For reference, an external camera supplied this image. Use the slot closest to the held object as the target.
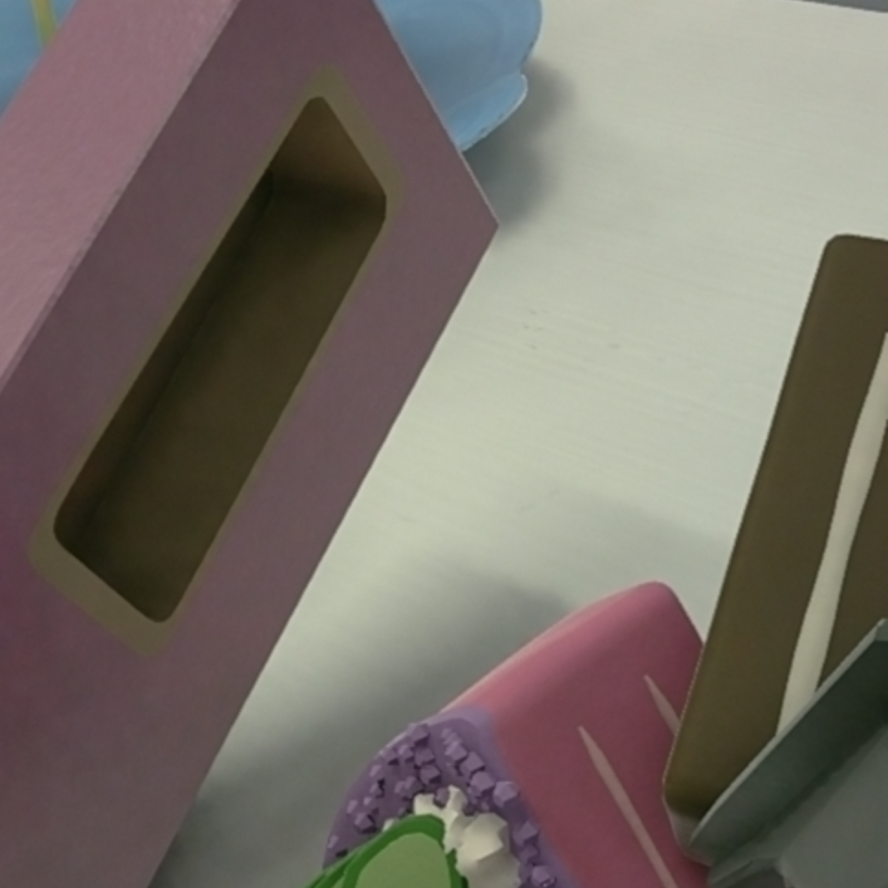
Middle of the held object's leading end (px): x=749, y=537
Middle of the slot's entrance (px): x=236, y=356
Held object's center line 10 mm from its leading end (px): x=844, y=560
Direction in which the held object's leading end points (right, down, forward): [-0.88, -0.22, 0.42]
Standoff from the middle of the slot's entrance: 70 mm
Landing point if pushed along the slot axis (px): x=241, y=389
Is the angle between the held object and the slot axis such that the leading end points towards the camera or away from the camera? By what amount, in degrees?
Towards, 10°
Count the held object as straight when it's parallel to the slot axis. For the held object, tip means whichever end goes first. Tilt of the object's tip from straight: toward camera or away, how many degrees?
Toward, 10°
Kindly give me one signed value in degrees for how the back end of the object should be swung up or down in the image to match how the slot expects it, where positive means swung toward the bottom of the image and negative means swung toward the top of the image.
+3°
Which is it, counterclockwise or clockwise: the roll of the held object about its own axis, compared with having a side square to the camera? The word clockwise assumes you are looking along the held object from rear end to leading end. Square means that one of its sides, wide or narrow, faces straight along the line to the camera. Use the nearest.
Clockwise
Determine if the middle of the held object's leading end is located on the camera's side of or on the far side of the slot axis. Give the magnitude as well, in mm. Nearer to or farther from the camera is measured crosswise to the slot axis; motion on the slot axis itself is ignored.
Far side, 3 mm
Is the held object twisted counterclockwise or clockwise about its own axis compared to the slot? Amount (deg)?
Counterclockwise, 1°
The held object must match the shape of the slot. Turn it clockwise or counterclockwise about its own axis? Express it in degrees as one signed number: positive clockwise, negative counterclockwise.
1
